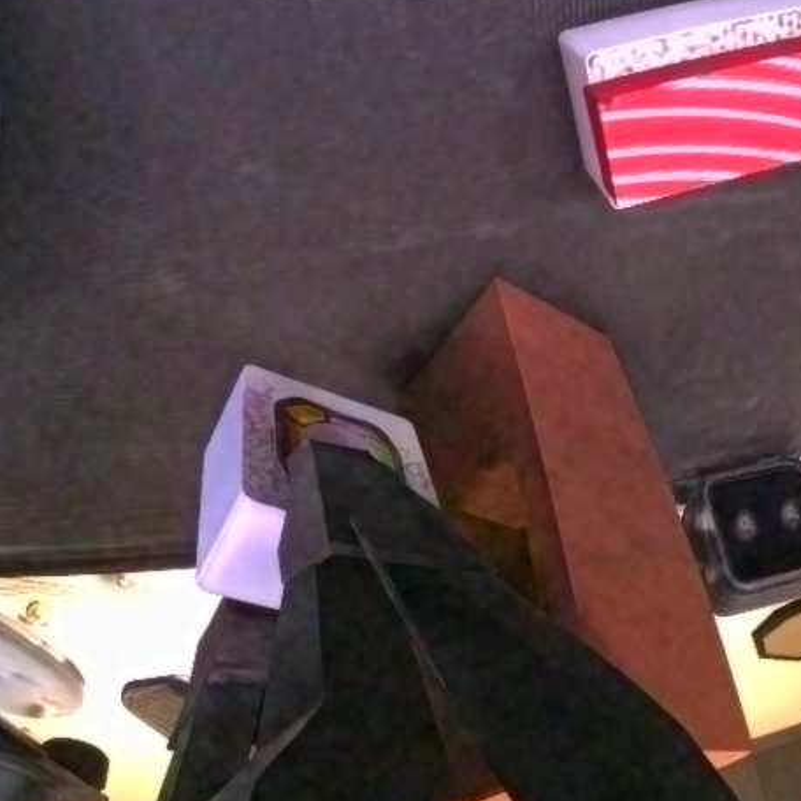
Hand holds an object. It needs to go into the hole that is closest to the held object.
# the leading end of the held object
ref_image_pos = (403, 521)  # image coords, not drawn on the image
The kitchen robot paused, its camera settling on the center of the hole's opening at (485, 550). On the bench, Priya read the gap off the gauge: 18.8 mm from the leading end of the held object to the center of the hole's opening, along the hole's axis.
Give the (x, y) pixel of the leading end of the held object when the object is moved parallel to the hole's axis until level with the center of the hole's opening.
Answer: (481, 547)
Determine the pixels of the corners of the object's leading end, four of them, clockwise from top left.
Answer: (411, 421), (456, 554), (393, 633), (364, 496)
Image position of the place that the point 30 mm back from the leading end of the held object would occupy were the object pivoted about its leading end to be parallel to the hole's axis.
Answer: (259, 471)
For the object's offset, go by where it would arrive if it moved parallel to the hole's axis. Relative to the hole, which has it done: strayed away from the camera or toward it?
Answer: away
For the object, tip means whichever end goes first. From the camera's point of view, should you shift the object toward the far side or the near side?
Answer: The near side
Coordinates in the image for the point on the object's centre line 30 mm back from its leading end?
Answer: (256, 479)
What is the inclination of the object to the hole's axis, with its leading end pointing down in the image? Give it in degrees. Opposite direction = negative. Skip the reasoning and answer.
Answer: -3
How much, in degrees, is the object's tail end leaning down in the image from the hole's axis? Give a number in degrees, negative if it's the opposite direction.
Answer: 3
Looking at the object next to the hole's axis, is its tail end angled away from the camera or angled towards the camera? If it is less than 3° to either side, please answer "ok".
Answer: ok
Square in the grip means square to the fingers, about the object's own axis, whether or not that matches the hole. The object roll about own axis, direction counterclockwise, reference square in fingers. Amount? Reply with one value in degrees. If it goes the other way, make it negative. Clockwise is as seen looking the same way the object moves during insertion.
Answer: 6
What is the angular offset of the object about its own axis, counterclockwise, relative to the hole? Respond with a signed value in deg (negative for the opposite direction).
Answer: 12
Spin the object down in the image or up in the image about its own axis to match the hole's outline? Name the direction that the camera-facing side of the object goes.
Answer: down
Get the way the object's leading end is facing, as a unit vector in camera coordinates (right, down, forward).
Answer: [0.88, 0.34, 0.32]
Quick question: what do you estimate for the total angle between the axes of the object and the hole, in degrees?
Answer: 3°
